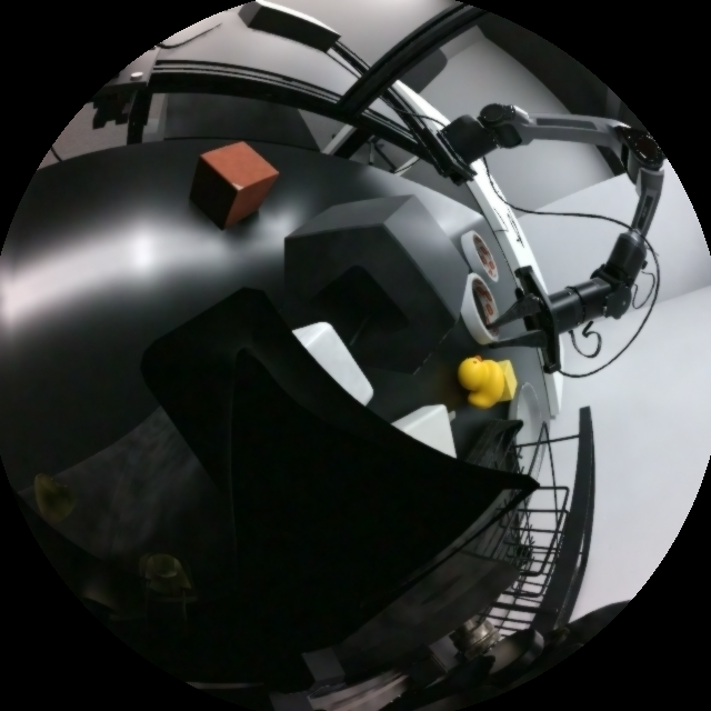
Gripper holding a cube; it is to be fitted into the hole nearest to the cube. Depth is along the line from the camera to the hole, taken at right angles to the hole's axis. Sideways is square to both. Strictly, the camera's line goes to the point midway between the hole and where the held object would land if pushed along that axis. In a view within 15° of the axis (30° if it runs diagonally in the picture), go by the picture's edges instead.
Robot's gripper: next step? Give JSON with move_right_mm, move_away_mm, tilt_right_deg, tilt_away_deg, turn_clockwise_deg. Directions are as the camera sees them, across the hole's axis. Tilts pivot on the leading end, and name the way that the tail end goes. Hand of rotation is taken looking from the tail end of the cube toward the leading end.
{"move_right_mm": -0.2, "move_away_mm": -0.4, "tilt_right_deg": 9, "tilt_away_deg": -1, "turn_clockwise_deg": -8}
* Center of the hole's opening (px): [355, 312]
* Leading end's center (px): [323, 359]
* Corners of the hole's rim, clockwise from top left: [306, 302], [358, 261], [413, 325], [352, 348]
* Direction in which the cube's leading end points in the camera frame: [0.56, -0.63, 0.54]
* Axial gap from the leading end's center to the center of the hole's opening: 24 mm
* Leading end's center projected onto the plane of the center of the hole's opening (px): [355, 313]
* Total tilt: 9°
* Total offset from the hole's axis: 0 mm
